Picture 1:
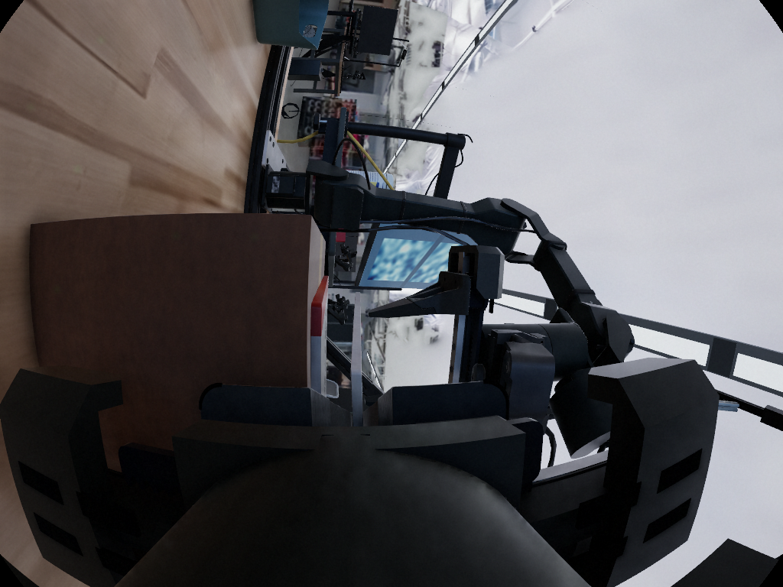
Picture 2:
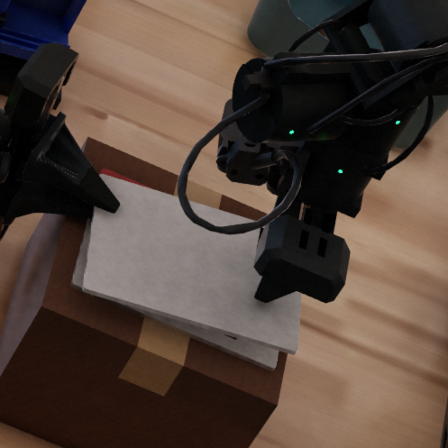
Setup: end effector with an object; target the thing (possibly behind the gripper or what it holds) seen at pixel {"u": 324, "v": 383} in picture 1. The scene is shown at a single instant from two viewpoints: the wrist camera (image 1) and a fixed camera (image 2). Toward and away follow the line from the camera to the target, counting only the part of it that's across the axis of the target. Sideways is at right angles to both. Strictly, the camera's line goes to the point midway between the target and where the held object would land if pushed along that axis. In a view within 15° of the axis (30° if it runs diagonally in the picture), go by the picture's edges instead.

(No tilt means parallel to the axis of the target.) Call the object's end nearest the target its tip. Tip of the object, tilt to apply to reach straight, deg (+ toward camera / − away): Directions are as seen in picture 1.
6°
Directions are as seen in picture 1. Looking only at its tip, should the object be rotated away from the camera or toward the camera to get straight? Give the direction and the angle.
Toward the camera, 6°
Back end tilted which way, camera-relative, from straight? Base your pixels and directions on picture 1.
Toward the camera.
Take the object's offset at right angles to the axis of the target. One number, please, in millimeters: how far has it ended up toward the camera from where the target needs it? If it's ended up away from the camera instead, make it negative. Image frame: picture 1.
-7.3 mm
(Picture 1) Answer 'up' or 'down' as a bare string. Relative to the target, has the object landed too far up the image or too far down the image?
down
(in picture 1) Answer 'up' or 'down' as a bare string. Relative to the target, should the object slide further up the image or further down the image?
up
